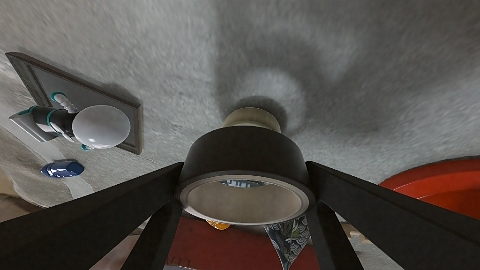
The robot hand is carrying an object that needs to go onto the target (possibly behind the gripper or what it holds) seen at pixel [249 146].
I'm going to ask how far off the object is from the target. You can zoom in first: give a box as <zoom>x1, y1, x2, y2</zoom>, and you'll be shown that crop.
<zoom>150, 90, 330, 270</zoom>
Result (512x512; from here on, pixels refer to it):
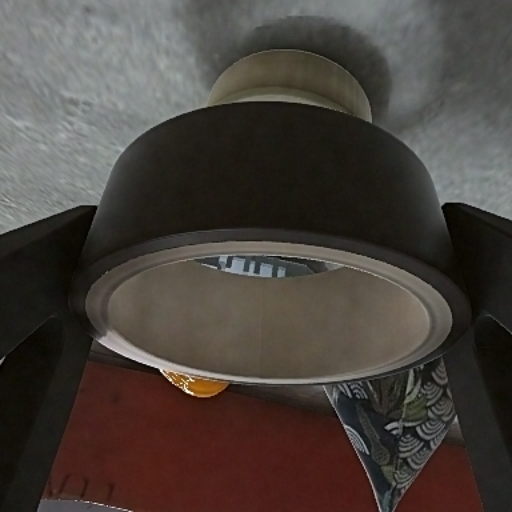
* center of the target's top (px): [281, 159]
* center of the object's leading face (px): [268, 218]
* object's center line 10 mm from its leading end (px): [266, 280]
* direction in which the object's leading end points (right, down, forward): [0.05, -0.71, 0.71]
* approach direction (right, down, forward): [0.15, -0.68, 0.72]
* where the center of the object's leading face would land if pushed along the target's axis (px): [278, 152]
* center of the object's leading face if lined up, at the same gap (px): [272, 225]

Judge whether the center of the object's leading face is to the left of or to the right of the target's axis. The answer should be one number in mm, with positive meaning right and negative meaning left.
-0.7

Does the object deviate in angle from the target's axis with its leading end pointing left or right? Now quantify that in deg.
6° left

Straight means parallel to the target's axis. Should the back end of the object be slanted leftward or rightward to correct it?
It should be slanted leftward.

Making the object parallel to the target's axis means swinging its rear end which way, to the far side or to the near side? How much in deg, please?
1° to the near side

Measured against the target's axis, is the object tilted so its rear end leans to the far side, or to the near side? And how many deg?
1° to the far side

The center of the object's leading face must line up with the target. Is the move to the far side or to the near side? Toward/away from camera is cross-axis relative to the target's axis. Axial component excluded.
far side

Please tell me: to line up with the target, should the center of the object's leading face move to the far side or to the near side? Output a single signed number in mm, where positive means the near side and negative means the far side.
-1.7
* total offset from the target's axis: 1.9 mm
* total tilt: 6°
